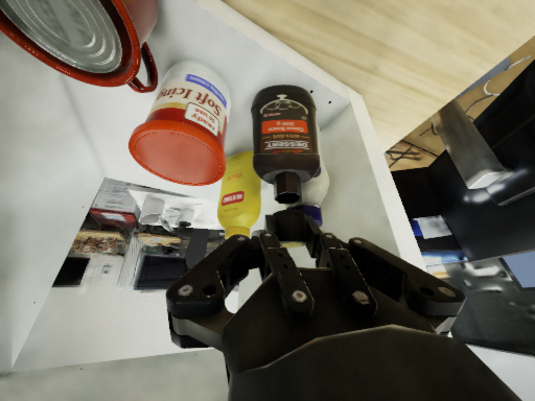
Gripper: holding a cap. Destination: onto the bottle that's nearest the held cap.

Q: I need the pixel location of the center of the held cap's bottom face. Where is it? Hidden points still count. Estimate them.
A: (288, 216)
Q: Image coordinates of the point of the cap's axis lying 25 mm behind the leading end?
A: (289, 243)
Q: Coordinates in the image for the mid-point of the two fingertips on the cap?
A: (287, 225)
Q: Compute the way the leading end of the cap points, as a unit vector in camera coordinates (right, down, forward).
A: [0.00, -0.90, 0.44]
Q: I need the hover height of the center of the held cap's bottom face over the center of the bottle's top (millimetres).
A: 16.6 mm
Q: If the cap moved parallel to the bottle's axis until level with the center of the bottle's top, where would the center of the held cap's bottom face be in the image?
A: (287, 200)
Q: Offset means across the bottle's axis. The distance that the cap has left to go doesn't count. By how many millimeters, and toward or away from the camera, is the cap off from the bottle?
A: 3.6 mm away from the camera.
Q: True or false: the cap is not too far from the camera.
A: False
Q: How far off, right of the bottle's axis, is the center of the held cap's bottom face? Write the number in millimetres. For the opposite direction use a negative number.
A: -0.4
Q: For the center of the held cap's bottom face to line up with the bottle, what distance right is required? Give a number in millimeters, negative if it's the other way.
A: 0.4
